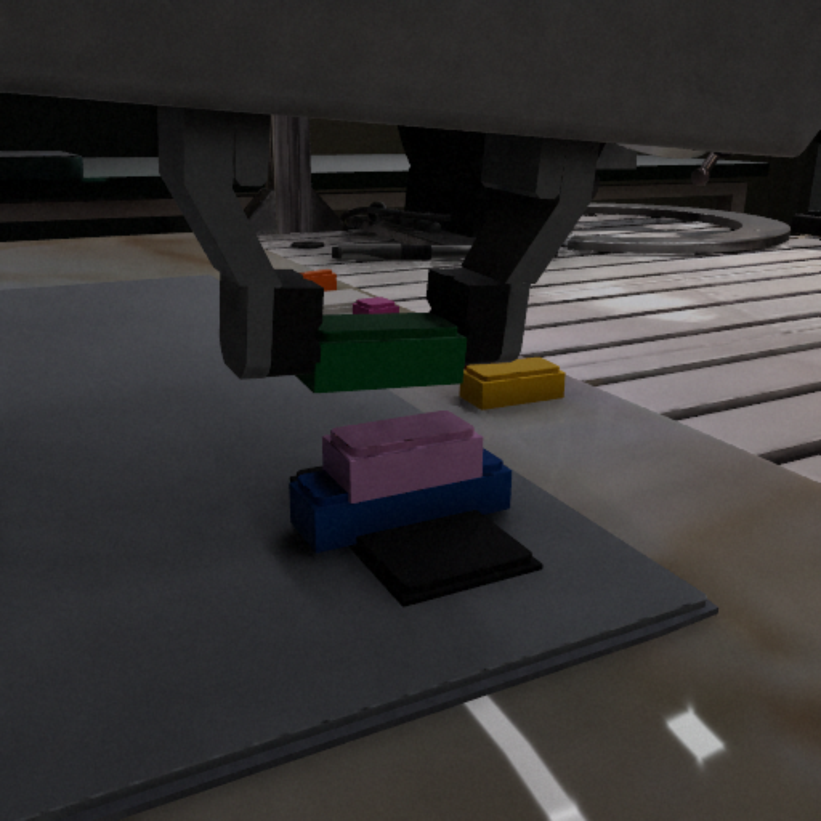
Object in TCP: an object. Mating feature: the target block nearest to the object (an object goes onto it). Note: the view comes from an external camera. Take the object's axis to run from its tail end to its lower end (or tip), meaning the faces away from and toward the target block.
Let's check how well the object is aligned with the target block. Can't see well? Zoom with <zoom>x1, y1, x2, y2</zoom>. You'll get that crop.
<zoom>130, 190, 520, 580</zoom>
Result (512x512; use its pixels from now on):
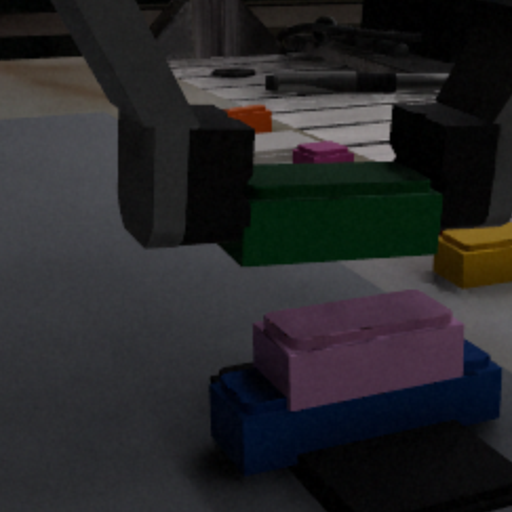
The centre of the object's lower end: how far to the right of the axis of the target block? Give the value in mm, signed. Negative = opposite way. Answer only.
-5.7
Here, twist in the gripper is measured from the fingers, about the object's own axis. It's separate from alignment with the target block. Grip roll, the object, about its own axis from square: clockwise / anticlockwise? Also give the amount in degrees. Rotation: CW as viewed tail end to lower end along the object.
2 deg clockwise
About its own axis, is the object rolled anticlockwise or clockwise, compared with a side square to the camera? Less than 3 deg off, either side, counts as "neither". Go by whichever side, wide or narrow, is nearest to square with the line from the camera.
anticlockwise
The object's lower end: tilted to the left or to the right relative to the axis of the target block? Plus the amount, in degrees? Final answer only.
4 deg left
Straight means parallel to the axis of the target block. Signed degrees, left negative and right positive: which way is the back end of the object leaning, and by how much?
+4°
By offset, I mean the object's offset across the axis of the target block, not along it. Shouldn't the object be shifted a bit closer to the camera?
No
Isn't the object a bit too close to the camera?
Yes
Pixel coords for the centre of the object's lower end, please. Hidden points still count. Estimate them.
(323, 245)
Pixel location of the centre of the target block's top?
(358, 312)
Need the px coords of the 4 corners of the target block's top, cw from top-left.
(259, 312), (416, 287), (457, 312), (292, 340)
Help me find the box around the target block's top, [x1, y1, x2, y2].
[259, 287, 457, 340]
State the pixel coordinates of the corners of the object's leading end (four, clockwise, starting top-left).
(208, 236), (392, 226), (437, 254), (241, 267)
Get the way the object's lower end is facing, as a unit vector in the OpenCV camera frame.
[-0.08, 0.94, 0.32]
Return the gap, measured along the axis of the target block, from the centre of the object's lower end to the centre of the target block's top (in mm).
14.2
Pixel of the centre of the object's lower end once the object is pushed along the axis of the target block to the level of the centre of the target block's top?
(323, 330)
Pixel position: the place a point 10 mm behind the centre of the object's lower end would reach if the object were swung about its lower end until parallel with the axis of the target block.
(323, 182)
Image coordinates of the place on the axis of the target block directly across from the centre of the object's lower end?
(359, 230)
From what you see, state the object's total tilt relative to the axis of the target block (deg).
4
